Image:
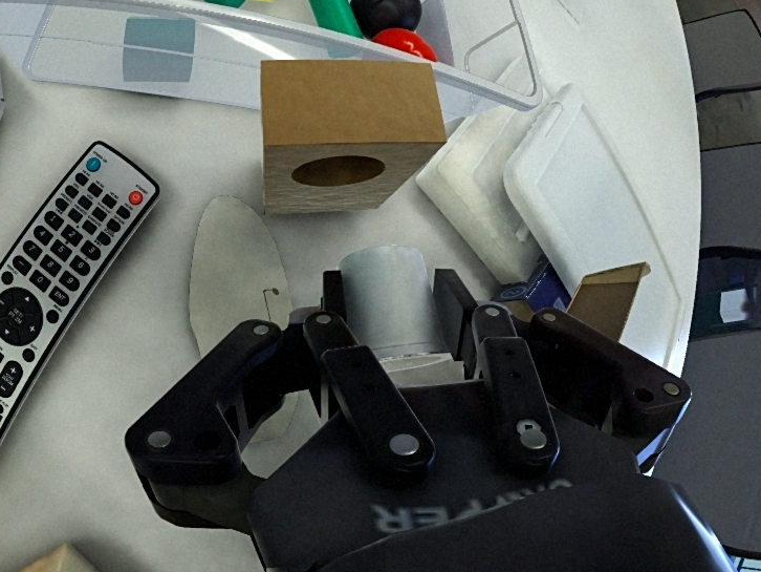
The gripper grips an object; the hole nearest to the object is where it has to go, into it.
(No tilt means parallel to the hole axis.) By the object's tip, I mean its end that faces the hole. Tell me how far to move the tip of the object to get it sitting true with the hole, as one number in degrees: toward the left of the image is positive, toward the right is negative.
-2°
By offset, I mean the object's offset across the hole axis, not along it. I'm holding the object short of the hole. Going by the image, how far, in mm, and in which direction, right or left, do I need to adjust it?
13.6 mm, left
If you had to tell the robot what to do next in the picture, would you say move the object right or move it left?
I'd say move it left.
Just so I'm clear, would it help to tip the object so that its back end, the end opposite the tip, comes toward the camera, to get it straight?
No
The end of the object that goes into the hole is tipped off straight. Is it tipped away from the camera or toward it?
away
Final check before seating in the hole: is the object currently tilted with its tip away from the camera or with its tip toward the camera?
It is tilted with its tip 15° away from the camera.
